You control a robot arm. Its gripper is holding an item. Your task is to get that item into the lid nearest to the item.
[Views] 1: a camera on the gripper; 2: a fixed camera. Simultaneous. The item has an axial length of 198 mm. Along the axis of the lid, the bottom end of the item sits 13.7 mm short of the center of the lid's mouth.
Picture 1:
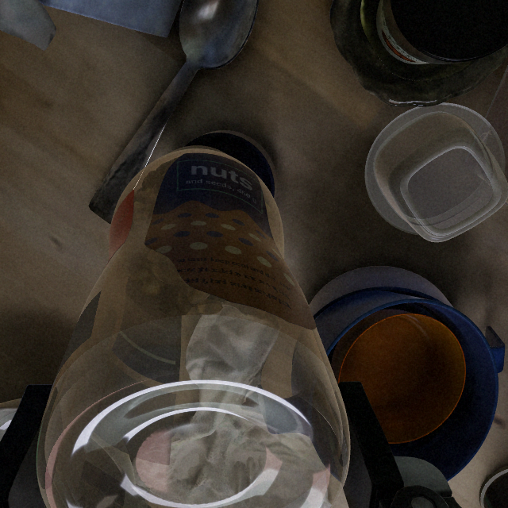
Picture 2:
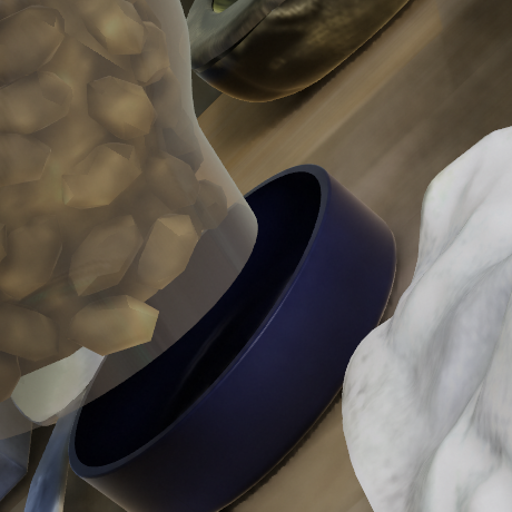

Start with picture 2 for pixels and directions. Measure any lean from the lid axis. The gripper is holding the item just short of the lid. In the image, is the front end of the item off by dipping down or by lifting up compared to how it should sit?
down
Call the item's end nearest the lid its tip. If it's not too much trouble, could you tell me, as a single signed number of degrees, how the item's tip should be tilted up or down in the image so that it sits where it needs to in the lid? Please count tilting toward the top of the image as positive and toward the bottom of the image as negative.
+15°
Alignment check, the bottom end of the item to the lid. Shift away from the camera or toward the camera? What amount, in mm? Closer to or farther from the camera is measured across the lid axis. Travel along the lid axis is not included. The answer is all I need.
Away, 4.2 mm
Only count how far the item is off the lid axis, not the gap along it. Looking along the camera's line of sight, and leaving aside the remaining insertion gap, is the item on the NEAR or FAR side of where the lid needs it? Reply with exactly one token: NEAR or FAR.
NEAR
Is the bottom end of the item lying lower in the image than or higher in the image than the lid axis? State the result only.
Lower
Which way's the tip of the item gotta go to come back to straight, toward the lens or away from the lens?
Toward
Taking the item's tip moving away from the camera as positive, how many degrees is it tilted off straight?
5°
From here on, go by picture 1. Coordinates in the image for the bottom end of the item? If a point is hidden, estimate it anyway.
(198,196)
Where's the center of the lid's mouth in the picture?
(221,187)
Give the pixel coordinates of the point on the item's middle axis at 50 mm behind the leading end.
(198,229)
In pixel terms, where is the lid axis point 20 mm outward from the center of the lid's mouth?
(213,194)
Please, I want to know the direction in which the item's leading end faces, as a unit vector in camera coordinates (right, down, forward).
[-0.10, -0.44, 0.89]
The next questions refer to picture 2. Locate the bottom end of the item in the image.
(99,317)
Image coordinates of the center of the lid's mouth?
(195,313)
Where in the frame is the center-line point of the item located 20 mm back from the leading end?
(28,221)
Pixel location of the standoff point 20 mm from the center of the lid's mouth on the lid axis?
(104,241)
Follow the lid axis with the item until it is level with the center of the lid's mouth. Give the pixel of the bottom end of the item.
(162,366)
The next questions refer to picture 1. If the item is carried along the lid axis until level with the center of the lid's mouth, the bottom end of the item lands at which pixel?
(204,191)
